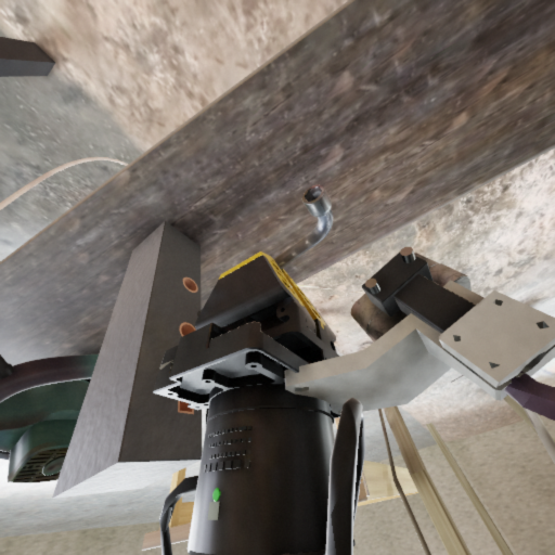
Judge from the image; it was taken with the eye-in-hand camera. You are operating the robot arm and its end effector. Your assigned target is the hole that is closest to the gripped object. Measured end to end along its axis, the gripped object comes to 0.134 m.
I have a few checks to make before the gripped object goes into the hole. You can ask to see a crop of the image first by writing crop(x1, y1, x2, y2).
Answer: crop(120, 270, 230, 380)
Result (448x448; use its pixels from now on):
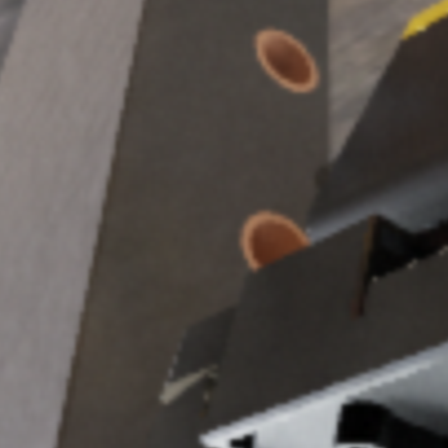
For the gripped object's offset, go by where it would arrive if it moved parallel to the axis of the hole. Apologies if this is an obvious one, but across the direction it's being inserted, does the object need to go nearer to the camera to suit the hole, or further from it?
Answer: further
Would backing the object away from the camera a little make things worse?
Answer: No
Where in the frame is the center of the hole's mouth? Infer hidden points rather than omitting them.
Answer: (280, 252)
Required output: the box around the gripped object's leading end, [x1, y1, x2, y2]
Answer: [312, 163, 365, 222]
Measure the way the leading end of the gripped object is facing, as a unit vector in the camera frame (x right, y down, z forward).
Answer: [-0.78, 0.56, 0.26]
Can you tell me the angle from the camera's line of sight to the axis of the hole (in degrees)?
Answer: 51°
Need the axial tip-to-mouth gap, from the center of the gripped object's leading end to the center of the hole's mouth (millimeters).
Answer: 24.5 mm
